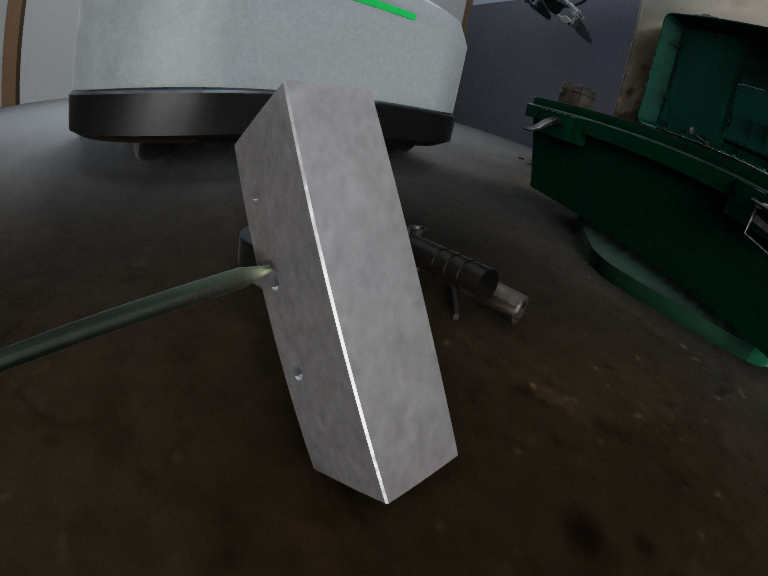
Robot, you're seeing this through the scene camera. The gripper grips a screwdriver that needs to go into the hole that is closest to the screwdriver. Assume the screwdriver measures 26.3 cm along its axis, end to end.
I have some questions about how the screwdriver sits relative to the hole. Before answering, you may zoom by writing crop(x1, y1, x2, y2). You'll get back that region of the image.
crop(170, 160, 340, 330)
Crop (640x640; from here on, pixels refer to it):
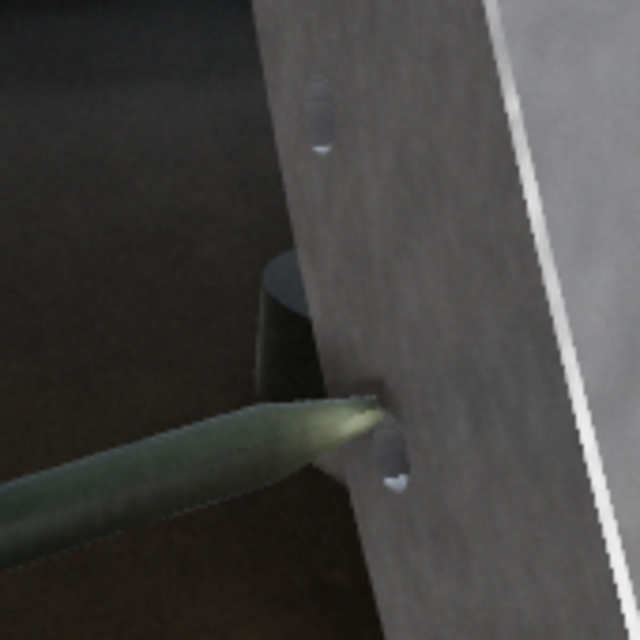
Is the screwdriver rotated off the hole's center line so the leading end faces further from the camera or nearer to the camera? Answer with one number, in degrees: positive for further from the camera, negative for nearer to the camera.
-8
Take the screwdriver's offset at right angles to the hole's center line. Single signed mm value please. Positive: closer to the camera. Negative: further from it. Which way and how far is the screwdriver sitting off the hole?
5.4
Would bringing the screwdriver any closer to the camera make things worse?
Yes
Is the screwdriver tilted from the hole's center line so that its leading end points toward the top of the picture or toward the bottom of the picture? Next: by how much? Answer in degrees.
Up, 5°
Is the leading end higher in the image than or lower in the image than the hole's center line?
Higher
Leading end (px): [378, 409]
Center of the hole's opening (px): [390, 451]
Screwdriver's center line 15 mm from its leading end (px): [189, 467]
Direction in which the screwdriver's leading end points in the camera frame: [0.81, -0.29, 0.51]
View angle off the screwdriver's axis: 74°
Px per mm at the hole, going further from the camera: 5.1
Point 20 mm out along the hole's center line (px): [151, 502]
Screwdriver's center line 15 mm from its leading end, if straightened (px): [190, 447]
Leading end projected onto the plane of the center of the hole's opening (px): [410, 403]
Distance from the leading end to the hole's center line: 6.4 mm
